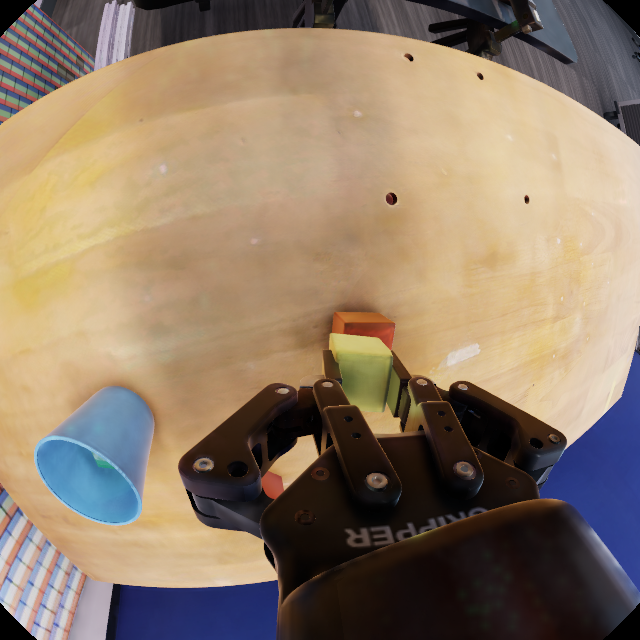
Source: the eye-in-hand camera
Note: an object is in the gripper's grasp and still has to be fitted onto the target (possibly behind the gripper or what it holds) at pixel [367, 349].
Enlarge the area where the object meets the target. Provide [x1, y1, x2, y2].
[260, 260, 430, 430]
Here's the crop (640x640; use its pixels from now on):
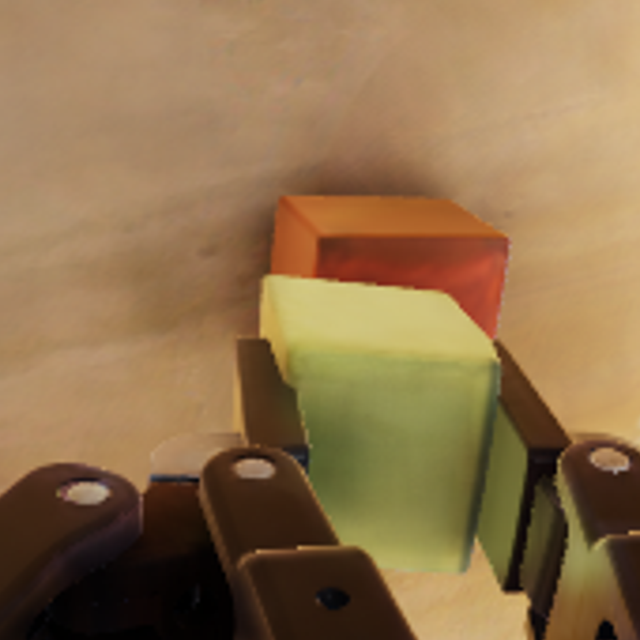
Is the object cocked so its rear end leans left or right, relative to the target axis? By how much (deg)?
15° left
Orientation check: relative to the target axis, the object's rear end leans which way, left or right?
Left
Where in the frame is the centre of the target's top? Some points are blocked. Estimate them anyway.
[406, 336]
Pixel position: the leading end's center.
[348, 378]
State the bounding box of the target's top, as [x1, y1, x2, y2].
[295, 235, 514, 436]
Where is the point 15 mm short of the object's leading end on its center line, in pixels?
[354, 421]
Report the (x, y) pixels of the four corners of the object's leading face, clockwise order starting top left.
[263, 273], [451, 283], [426, 475], [250, 467]
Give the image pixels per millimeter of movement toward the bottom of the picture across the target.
5.3
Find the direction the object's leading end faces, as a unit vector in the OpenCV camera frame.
[0.04, -0.29, 0.96]
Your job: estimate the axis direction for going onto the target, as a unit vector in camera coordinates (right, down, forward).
[-0.22, -0.27, 0.94]
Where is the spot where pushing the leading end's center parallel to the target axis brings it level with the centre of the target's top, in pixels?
[318, 341]
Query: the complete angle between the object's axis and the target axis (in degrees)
15
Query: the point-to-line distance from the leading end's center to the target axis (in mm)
16.4
